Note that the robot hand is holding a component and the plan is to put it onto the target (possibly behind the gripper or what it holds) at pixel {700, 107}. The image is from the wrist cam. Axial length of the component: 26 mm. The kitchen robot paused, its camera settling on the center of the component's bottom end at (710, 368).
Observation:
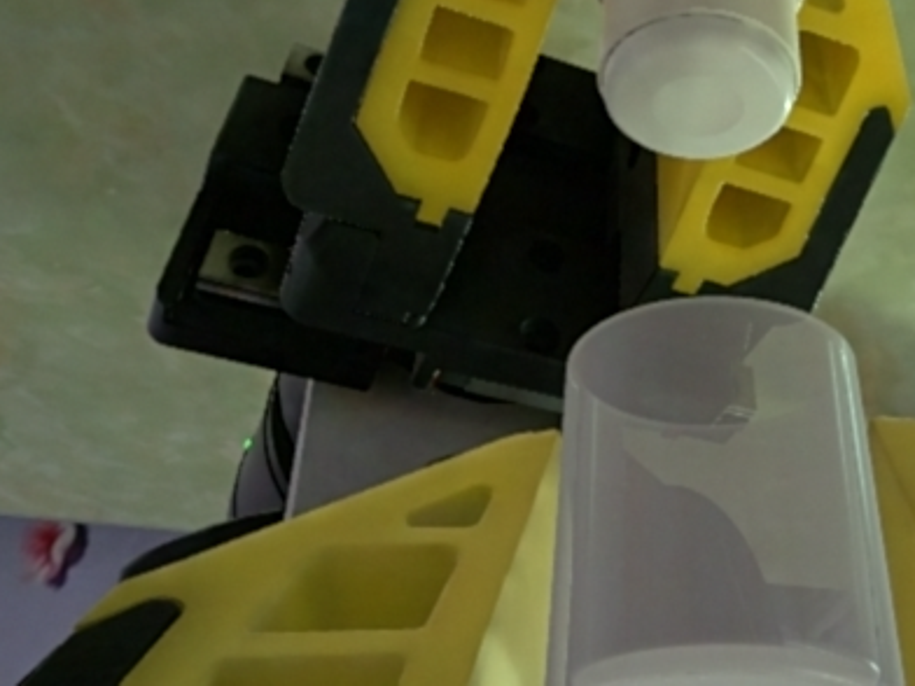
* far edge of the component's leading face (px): (711, 428)
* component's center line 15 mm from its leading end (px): (717, 548)
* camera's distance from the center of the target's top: 11.3 cm
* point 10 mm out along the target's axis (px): (701, 182)
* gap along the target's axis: 29 mm
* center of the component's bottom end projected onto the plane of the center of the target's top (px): (705, 118)
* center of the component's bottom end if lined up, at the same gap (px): (704, 358)
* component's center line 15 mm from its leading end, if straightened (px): (714, 547)
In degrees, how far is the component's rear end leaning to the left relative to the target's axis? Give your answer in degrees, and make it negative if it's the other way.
-1
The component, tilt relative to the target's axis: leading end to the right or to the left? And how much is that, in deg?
1 degree left
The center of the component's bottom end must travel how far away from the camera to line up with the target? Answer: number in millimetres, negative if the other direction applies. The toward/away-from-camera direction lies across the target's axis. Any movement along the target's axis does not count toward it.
-2
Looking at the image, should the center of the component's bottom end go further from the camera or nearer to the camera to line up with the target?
nearer
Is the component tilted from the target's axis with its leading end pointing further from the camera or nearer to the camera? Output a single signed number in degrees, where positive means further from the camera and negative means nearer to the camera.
-1
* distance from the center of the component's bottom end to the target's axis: 2 mm
